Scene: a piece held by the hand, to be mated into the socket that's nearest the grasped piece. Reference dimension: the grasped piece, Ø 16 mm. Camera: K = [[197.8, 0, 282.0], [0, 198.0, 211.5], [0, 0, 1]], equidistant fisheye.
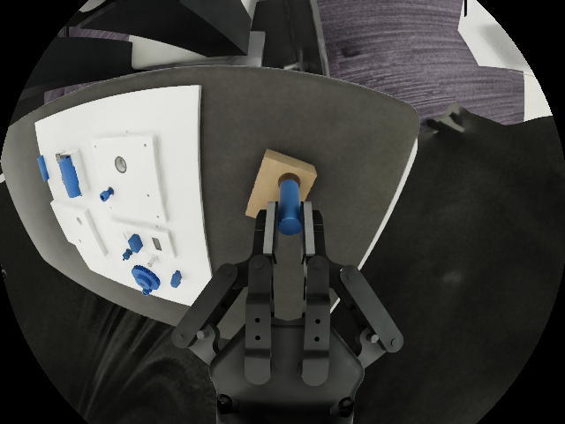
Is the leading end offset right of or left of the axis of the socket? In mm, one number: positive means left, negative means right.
+0.1
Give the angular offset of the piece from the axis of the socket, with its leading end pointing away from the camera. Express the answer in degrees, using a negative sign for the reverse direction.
-5
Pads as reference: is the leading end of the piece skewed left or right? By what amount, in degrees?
Left, 1 degree
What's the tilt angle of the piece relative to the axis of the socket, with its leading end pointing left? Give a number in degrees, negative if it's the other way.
+1
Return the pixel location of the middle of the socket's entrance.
(289, 183)
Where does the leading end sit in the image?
(289, 187)
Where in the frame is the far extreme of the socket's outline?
(289, 193)
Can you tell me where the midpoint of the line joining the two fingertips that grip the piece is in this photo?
(289, 216)
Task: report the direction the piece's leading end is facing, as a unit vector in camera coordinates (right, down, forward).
[0.02, -0.62, 0.78]
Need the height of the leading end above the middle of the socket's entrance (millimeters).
7.6 mm
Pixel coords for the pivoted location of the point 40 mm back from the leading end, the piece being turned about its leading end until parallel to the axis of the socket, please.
(289, 213)
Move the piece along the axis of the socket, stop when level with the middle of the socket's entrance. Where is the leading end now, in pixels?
(289, 183)
